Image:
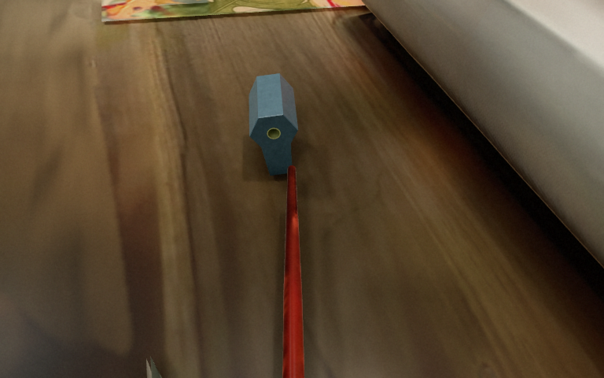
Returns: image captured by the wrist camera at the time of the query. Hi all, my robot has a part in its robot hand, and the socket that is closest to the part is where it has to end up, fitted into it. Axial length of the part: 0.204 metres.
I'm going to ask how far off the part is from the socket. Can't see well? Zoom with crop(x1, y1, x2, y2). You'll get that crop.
crop(220, 120, 330, 230)
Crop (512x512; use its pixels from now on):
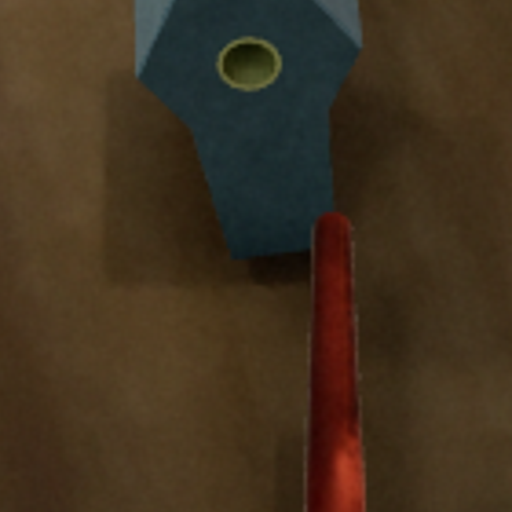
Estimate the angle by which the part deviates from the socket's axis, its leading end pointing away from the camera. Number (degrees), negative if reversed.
0
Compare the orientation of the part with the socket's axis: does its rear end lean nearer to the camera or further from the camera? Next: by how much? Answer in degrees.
0 degrees
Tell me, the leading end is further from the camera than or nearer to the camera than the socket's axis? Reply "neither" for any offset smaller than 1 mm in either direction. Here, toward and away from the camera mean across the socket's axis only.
Further
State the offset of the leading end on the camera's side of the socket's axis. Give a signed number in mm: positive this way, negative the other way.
-3
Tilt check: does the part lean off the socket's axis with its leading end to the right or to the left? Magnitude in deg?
Right, 4 degrees
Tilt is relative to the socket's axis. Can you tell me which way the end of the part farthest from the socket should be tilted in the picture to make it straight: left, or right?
Right
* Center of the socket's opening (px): (249, 64)
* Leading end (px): (332, 221)
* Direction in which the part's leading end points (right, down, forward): [-0.01, -0.70, 0.71]
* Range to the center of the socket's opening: 22.7 cm
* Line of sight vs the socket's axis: 38 degrees
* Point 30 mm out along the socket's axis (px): (263, 281)
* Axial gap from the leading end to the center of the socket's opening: 20 mm
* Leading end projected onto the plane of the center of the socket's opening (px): (318, 79)
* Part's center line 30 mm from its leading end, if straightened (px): (356, 469)
